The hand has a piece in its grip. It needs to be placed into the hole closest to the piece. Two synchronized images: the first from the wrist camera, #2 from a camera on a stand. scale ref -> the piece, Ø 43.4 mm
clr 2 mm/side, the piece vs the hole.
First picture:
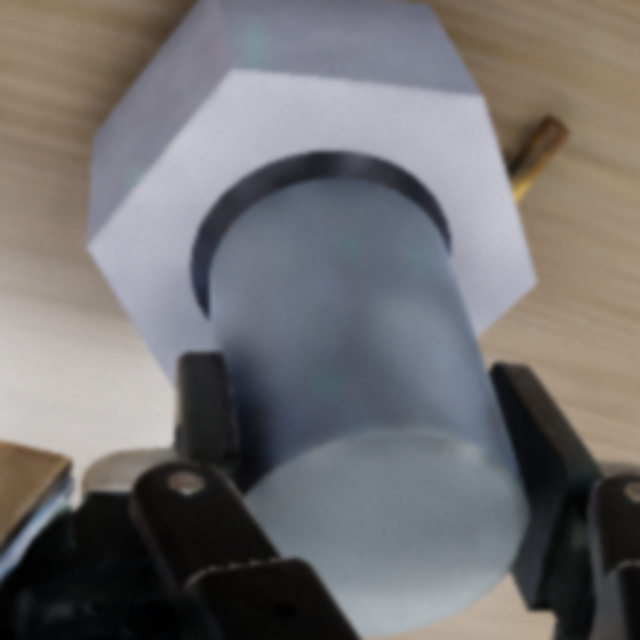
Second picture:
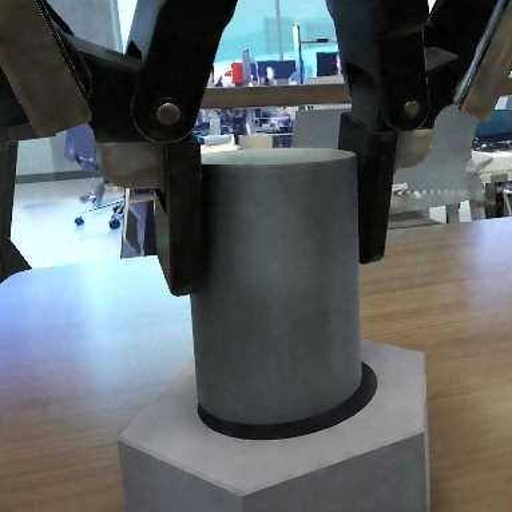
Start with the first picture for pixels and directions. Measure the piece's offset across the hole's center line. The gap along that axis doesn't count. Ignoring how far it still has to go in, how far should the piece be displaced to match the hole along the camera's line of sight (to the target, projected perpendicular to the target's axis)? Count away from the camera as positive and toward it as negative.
-3 mm

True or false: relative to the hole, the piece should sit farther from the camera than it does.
False

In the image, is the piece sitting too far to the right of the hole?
Yes
